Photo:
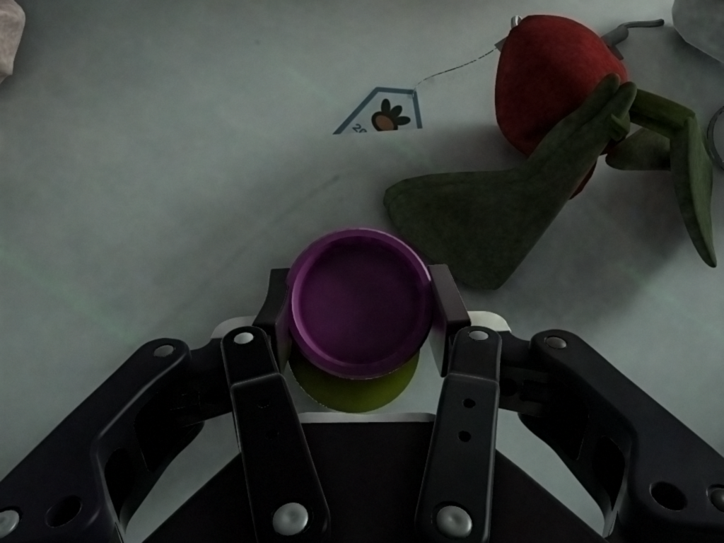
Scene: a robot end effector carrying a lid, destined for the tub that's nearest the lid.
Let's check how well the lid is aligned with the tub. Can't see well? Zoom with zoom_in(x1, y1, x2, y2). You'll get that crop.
zoom_in(170, 120, 540, 490)
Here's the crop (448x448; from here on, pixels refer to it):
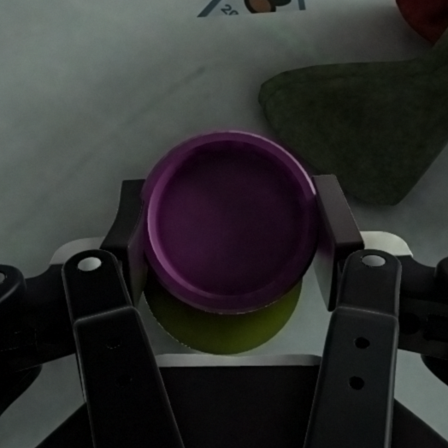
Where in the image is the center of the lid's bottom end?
(229, 221)
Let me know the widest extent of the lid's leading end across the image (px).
180
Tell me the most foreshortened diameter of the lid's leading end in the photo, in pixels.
177
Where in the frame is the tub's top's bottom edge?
(223, 355)
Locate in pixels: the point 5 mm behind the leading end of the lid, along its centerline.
(229, 218)
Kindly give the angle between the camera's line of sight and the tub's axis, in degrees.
12
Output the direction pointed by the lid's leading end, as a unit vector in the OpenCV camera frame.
[-0.02, 0.25, 0.97]
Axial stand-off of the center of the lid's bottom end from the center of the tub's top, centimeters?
Unclear when looking along the axis: probably 0.10 to 1.90 cm. A look from the side would settle it.
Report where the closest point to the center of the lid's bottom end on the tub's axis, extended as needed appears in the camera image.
(226, 266)
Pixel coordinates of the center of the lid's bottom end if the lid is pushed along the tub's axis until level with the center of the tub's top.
(225, 225)
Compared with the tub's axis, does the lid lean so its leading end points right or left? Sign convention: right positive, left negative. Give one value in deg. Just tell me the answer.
10
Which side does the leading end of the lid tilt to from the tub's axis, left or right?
right
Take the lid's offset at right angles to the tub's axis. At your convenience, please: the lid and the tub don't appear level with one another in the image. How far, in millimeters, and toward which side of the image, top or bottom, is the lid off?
Toward the top, 12.3 mm
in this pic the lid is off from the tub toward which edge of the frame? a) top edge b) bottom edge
a
